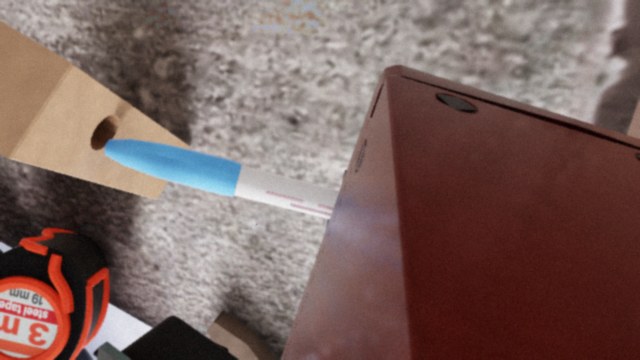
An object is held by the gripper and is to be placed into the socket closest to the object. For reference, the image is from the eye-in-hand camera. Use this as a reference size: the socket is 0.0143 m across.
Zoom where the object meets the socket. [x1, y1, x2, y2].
[70, 60, 250, 240]
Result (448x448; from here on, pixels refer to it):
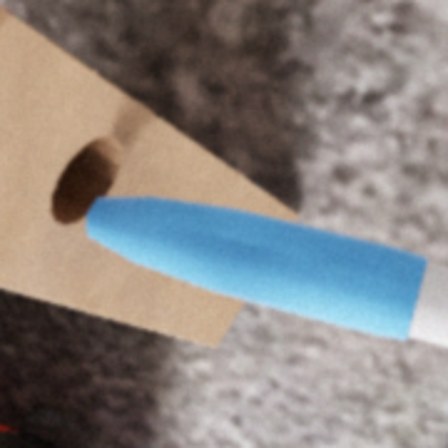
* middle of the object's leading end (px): (86, 215)
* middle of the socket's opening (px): (87, 180)
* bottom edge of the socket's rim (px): (58, 223)
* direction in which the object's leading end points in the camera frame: [-0.96, -0.25, -0.12]
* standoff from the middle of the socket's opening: 0.17 cm
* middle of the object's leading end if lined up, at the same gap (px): (97, 186)
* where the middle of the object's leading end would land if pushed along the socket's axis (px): (76, 209)
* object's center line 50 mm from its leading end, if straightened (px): (379, 392)
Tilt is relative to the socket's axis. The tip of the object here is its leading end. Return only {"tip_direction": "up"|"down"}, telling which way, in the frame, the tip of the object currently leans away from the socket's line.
{"tip_direction": "down"}
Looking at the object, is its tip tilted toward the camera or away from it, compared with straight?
toward
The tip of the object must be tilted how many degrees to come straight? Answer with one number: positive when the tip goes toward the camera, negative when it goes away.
-10.4°
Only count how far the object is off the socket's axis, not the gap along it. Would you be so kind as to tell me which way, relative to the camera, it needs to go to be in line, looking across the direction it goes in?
Toward the camera
